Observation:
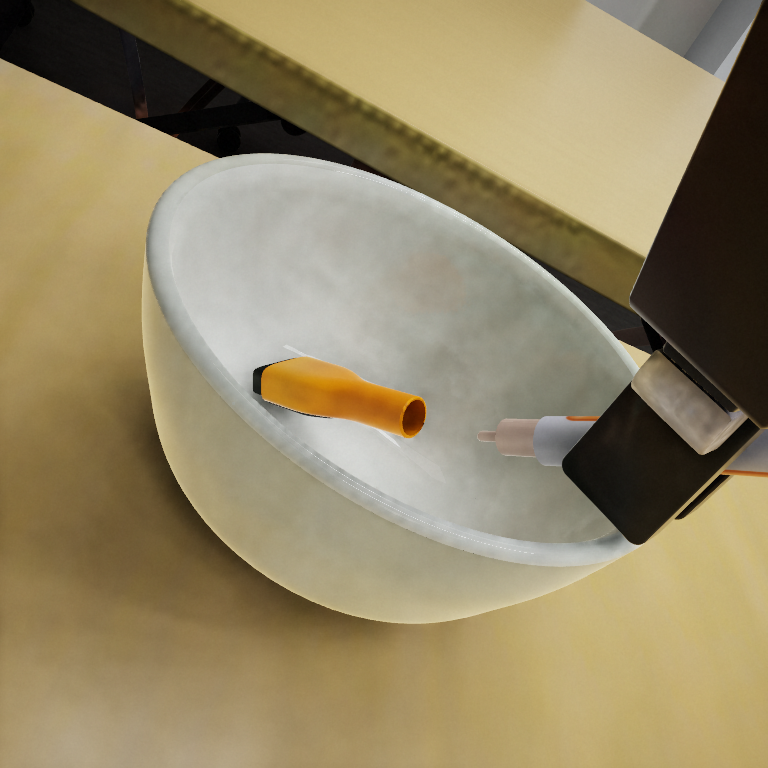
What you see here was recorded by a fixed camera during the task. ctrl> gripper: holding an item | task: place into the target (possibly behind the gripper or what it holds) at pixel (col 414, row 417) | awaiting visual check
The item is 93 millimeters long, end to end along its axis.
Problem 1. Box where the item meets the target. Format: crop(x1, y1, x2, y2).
crop(370, 300, 630, 560)
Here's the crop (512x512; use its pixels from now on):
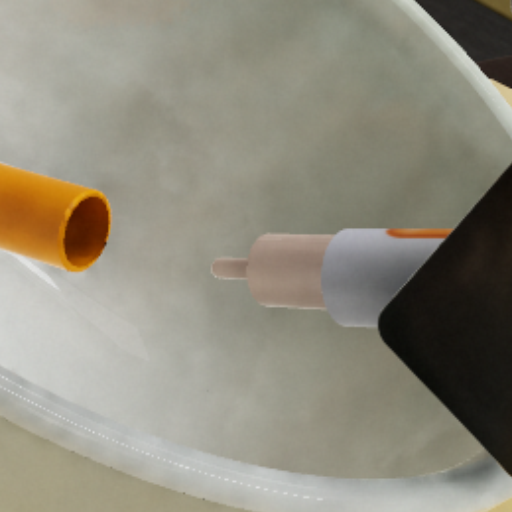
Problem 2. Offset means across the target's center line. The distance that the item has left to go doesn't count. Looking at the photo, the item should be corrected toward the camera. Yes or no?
No
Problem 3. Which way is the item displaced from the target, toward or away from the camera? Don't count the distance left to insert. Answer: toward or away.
toward
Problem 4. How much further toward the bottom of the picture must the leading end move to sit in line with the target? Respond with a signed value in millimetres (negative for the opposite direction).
0.3
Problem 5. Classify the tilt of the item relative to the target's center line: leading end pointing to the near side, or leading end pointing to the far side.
Far side
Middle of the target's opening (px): x=86, y=231
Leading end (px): x=213, y=267
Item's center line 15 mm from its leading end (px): x=326, y=271
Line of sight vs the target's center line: 55.0 degrees
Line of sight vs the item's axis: 53.7 degrees
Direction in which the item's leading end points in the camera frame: [-0.74, 0.01, 0.67]
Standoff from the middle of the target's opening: 20.1 mm
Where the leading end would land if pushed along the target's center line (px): x=74, y=225
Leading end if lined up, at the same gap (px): x=224, y=274
